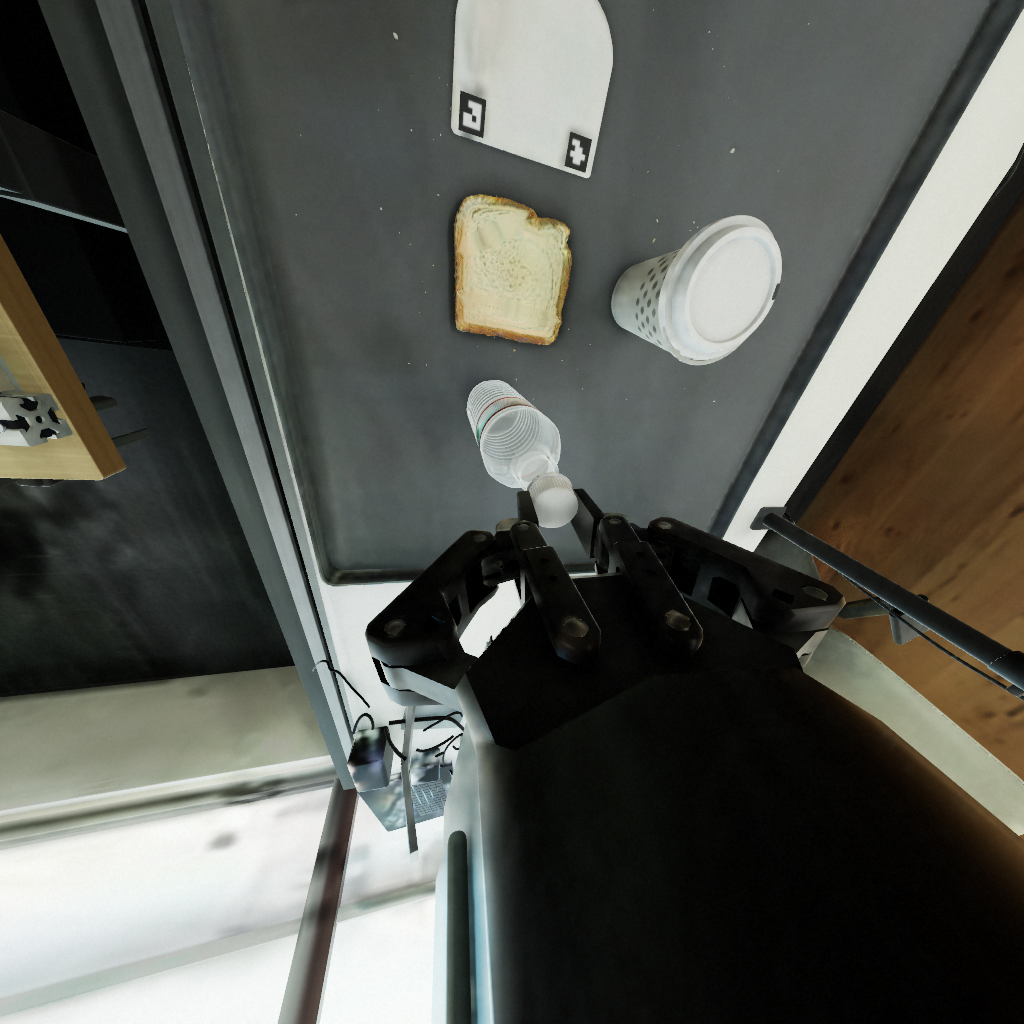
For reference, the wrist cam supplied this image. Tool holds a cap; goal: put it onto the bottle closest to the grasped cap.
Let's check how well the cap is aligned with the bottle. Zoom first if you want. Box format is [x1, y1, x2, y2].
[500, 430, 600, 530]
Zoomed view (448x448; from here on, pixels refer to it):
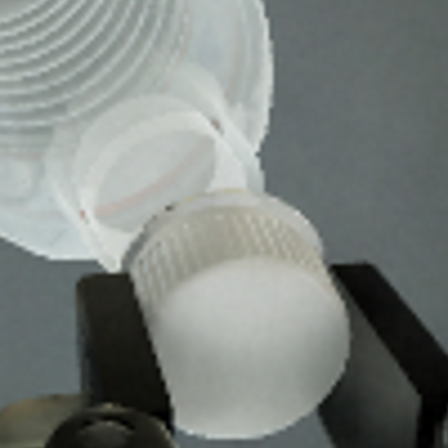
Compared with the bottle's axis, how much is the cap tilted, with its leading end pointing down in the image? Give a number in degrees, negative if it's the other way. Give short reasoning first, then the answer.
Leading end at [218, 285]
10 mm back along its center line: [234, 327]
If it were straight, that would be at [243, 324]
The difference has a component of 2.7 px down in the image
At about 7.26 px/mm, that's 2.7 / 7.26 = 0.4 mm
Its back end leans asin(0.4 / 10) = 2° that way, so its leading end points up in the image
Answer: -2
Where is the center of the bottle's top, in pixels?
[170, 205]
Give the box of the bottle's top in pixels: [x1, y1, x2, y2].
[93, 129, 247, 276]
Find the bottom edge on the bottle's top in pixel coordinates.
[167, 276]
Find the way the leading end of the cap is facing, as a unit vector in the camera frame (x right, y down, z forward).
[-0.09, -0.56, 0.83]
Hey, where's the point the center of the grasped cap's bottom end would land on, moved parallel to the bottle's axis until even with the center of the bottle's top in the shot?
[172, 212]
